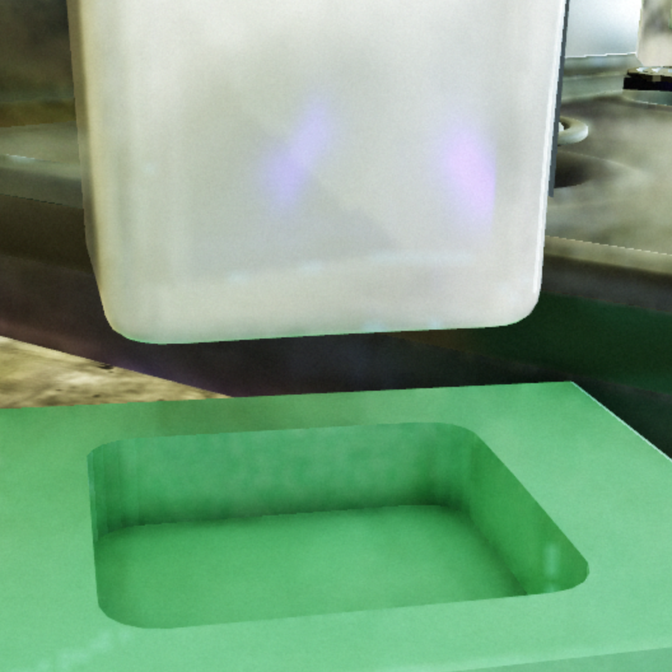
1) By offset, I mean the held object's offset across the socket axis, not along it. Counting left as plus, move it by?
-4.3 mm
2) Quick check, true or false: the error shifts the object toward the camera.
False
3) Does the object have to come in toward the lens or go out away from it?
in
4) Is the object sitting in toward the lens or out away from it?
out
